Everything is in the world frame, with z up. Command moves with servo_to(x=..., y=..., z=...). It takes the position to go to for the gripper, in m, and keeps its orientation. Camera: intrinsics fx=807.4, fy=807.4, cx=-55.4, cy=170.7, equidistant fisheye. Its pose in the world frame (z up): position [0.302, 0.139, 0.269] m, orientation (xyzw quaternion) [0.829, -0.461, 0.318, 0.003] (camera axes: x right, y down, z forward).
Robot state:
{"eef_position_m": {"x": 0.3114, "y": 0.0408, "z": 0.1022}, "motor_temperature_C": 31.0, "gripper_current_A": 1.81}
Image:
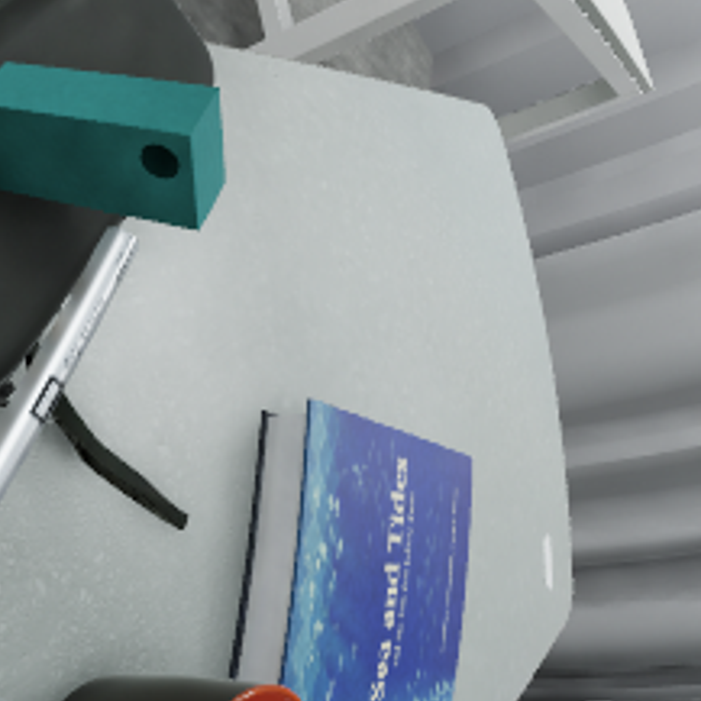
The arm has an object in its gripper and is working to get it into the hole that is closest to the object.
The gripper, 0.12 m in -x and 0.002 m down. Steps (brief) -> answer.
Now at {"x": 0.3114, "y": 0.0408, "z": 0.1022}
Move by {"x": -0.1200, "y": 0.0000, "z": -0.0020}
x: 0.3114 - 0.1200 = 0.1914
y: 0.0408 + 0.0000 = 0.0408
z: 0.1022 - 0.0020 = 0.1002
Final answer: servo_to(x=0.1914, y=0.0408, z=0.1002)
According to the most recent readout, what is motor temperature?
31.0 C
